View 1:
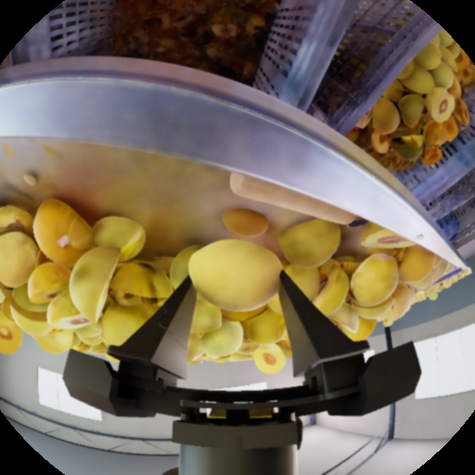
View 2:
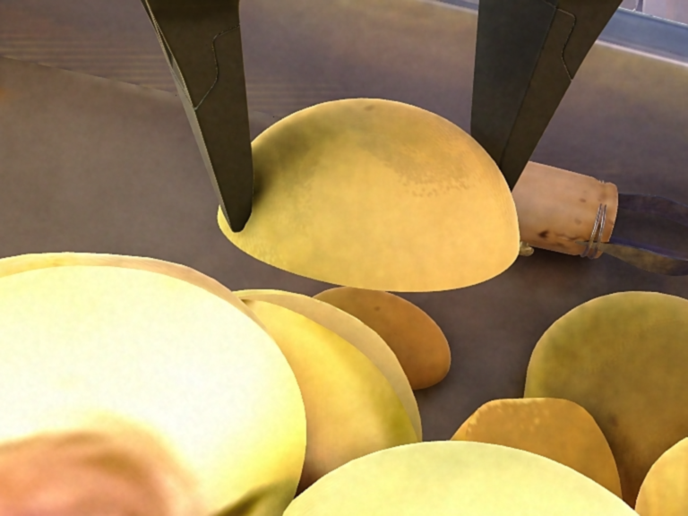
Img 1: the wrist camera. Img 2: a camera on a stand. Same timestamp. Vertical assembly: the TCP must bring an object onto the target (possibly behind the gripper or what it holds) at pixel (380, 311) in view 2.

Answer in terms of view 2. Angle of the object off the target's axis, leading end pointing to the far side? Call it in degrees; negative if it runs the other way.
-16
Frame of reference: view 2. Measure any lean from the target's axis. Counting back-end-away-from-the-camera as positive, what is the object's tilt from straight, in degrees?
16 degrees
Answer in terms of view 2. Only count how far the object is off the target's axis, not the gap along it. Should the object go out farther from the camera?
Yes
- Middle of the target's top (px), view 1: (246, 233)
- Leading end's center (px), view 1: (236, 271)
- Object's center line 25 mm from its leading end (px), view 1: (238, 301)
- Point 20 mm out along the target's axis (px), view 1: (248, 256)
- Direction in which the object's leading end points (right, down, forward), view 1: [-0.03, -0.69, 0.73]
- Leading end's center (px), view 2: (367, 228)
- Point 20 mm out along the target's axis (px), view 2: (396, 256)
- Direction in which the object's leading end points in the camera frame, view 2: [-0.07, 0.88, 0.47]
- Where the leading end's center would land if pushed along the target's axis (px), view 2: (346, 315)
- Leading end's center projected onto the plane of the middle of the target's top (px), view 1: (235, 234)
